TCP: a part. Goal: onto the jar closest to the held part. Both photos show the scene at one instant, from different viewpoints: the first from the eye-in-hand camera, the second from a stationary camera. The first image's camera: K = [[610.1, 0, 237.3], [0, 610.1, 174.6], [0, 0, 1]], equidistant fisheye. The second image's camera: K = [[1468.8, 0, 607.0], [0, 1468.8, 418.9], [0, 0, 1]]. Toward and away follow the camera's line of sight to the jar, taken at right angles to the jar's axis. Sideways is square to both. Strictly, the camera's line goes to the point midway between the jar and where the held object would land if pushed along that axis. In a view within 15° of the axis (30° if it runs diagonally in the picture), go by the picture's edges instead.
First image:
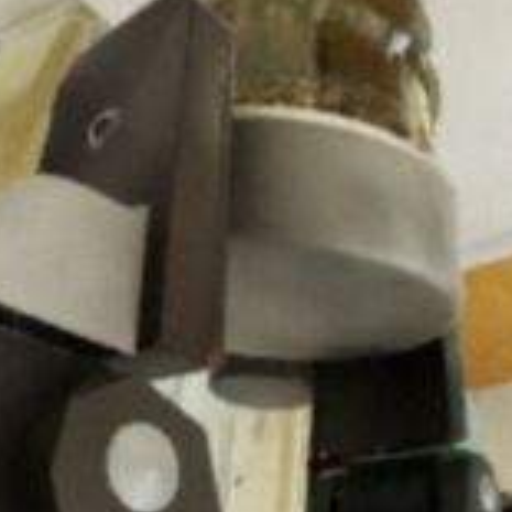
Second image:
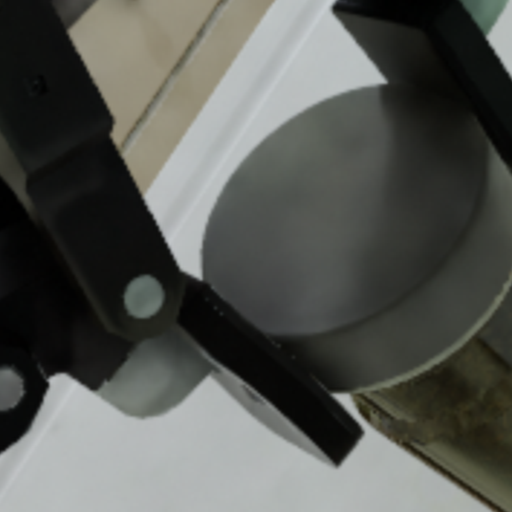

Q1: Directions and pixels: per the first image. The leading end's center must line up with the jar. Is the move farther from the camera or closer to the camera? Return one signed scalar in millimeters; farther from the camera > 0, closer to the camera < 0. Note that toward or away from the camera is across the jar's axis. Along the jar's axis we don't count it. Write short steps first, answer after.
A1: The first image: leading end at (277, 212), jar at (286, 181)
The second image: leading end at (383, 261), jar at (409, 274)
Let g be the gap along the axis, d the offset away from the first image's camera, and s the offset to the right in the first image
s ≈ -0.8 mm
In the first image it looks 4.0 mm out along the axis: 0.78 g + 0.63 d = 4.0
In the second image it looks 4.0 mm out along the axis: 0.76 g - 0.3 d + 0.57 s = 4.0
Solving: g = 5.6 mm, d = -0.6 mm
So: +0.6

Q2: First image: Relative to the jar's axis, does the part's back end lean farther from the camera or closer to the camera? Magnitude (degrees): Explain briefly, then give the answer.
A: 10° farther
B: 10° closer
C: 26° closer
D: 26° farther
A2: If it were straight, the part would be seen about 54° from end-on
It's seen about 64° from end-on
Its back end leans 64 - 54 = 10° farther from the camera, so its leading end points closer to the camera
So: A
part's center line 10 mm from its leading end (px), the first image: (270, 288)
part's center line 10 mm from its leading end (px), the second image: (351, 219)
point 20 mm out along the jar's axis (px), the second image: (324, 201)
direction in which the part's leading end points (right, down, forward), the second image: [0.33, 0.49, 0.81]
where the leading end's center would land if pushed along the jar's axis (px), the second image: (406, 280)
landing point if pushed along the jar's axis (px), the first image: (280, 177)

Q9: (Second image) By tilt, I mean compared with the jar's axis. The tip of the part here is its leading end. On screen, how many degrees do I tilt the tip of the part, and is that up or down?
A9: 8°, up

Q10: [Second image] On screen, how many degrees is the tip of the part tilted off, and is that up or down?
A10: 8°, down
